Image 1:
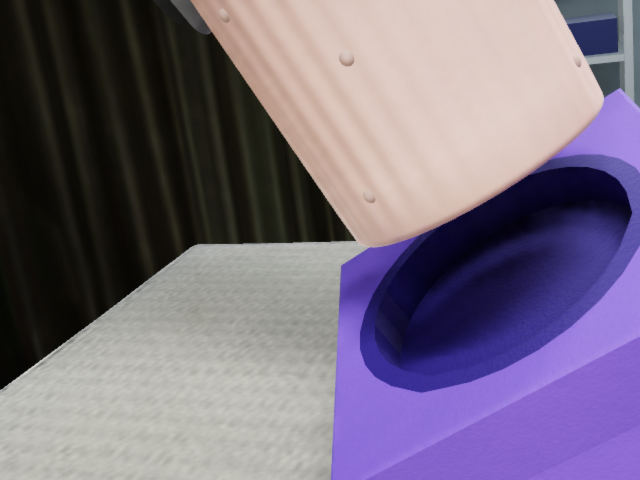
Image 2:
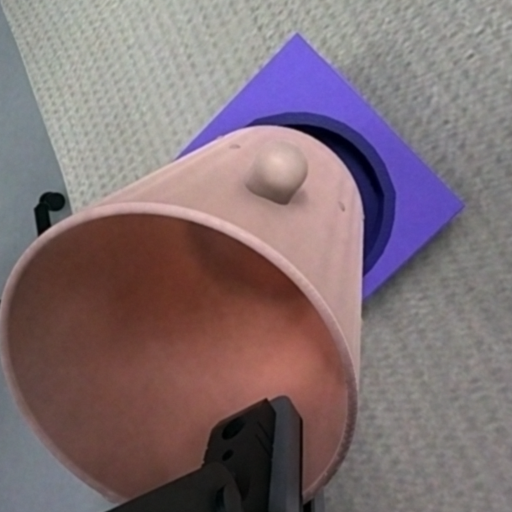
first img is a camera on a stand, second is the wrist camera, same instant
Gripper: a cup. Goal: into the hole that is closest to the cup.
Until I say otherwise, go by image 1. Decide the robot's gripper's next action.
Swing the cup's rear end 5 degrees left and 12 degrees towards the camera, pivoting on its leading end. Shift the cup 11.3 mm left and 3.6 mm towards the camera. Then push it straight in.

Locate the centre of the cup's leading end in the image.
[476, 172]

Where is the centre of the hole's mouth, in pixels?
[491, 263]

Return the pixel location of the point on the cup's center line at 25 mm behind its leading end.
[428, 93]

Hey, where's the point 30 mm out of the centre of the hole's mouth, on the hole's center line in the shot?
[431, 183]

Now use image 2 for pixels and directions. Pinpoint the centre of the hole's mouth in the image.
[298, 209]

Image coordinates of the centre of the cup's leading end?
[271, 214]

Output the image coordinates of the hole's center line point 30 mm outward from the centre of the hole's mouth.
[299, 227]

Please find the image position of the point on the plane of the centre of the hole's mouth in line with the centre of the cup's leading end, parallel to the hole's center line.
[273, 201]

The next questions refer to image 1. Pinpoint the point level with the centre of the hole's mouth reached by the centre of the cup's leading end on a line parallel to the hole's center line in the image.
[521, 234]

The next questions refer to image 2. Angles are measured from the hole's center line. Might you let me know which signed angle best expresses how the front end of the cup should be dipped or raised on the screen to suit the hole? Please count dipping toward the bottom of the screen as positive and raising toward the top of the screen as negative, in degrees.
+7°
